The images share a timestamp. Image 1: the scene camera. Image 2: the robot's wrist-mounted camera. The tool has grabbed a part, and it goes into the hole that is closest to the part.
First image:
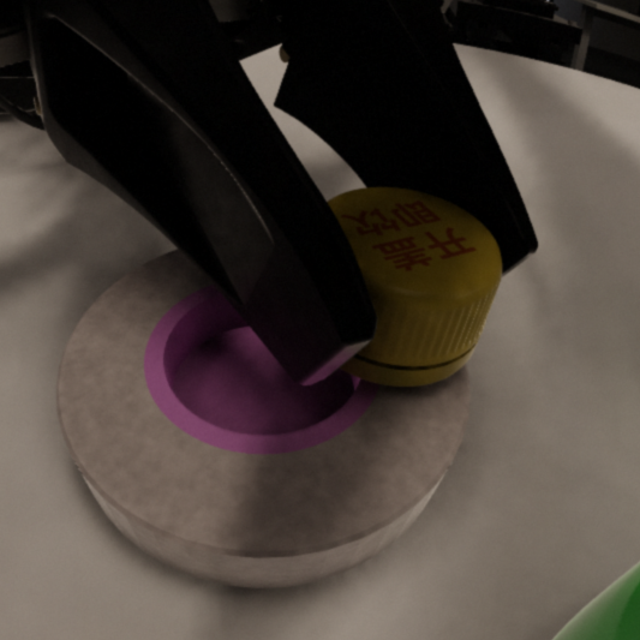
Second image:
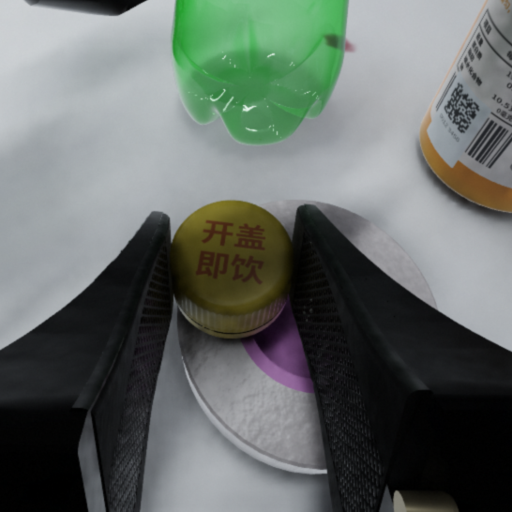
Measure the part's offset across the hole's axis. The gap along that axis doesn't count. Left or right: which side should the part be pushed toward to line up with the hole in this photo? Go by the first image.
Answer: left
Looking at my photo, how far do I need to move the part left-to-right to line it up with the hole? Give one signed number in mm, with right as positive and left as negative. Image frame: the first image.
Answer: -20.0 mm
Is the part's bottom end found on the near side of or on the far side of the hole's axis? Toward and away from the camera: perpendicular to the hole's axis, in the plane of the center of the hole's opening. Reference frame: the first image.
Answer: far side
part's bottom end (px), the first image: [389, 315]
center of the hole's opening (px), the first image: [263, 350]
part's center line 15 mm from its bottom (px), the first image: [407, 242]
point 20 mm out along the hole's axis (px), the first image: [263, 250]
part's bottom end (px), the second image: [230, 279]
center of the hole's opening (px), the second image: [308, 310]
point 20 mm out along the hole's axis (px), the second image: [322, 281]
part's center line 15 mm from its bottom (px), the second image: [231, 253]
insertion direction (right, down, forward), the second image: [-0.02, 0.61, 0.79]
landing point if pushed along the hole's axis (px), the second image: [230, 284]
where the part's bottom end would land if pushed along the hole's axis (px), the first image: [386, 331]
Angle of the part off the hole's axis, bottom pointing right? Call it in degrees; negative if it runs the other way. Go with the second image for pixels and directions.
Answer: 1
